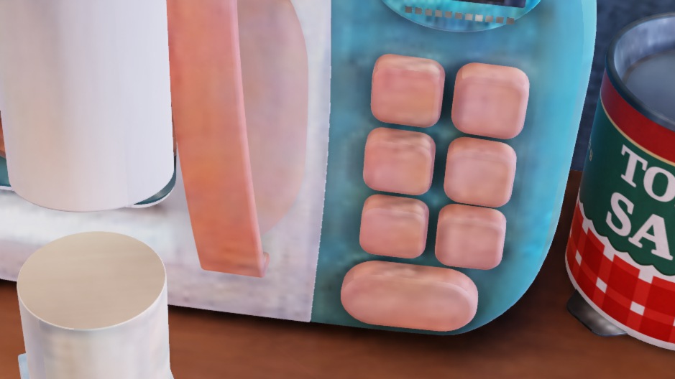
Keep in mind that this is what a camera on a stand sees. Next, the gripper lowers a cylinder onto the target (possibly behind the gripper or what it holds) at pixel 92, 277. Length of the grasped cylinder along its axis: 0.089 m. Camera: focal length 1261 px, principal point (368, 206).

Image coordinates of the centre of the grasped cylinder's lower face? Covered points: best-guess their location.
(92, 172)
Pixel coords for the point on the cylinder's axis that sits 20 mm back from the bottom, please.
(84, 73)
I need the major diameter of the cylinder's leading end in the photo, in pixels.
165 px
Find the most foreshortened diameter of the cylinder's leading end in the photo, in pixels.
76 px
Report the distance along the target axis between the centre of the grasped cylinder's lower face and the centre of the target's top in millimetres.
29.8 mm
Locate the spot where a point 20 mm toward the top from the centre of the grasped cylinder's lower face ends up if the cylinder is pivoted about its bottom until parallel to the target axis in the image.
(85, 82)
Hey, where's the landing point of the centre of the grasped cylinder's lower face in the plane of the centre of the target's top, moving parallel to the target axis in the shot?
(102, 290)
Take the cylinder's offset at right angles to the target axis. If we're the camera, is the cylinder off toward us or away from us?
toward us
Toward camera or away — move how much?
4.2 mm away from the camera.
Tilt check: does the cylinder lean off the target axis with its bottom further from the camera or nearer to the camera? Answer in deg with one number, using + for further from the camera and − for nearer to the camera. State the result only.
-9.5
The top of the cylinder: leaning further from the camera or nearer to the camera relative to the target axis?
Further
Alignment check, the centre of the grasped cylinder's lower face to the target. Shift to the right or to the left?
Left
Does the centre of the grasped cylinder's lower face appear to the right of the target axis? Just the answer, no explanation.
Yes
